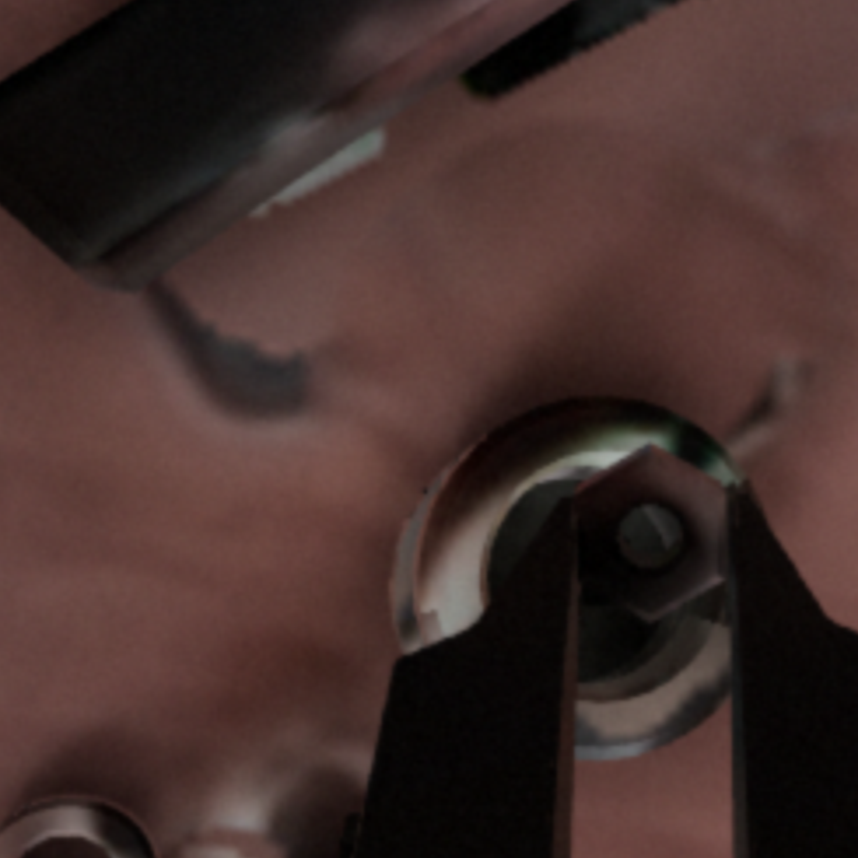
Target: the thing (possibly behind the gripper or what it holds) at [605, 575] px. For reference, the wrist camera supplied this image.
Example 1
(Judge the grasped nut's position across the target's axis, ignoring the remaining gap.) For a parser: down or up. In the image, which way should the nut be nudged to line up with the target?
down
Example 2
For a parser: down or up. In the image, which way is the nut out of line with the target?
up
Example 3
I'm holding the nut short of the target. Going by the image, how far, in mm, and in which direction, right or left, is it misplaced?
2.3 mm, right
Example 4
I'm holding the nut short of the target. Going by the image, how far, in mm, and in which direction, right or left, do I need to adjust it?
2.3 mm, left
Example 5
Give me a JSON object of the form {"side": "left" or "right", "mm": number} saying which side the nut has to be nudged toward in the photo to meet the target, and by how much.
{"side": "left", "mm": 2.3}
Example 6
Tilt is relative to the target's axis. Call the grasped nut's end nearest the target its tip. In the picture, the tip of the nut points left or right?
right
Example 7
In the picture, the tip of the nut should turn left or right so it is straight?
left
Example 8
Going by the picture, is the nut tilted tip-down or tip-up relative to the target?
tip-up
